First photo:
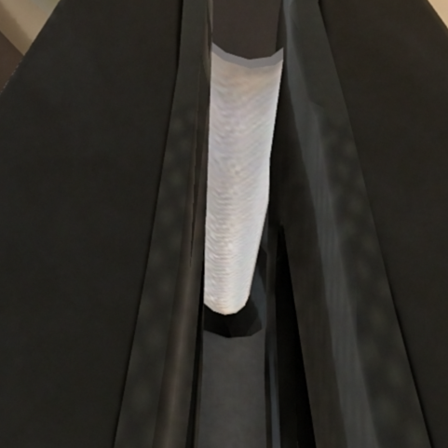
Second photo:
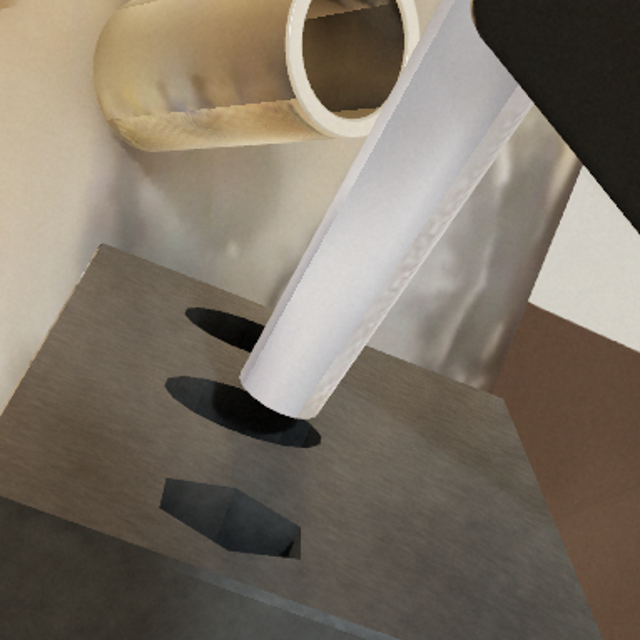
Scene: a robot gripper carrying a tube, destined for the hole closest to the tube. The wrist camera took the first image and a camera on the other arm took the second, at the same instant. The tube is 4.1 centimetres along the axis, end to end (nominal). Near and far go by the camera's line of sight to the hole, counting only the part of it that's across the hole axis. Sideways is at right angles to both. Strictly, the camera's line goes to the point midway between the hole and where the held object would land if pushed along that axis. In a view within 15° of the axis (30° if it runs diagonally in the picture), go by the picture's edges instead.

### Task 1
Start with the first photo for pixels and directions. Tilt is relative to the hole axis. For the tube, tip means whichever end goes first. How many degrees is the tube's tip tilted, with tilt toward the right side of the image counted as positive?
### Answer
8°

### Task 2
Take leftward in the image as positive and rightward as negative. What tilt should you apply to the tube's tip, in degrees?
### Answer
8°

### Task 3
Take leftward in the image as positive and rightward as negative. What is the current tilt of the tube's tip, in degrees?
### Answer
-8°

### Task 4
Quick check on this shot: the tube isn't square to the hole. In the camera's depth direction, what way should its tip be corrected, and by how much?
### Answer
Toward the camera, 18°

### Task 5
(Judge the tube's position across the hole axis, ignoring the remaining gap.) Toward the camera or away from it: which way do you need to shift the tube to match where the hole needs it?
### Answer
Away

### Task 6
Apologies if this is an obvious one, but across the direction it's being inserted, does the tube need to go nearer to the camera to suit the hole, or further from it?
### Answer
further

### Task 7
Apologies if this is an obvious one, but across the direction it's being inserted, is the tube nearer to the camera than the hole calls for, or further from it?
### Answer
nearer
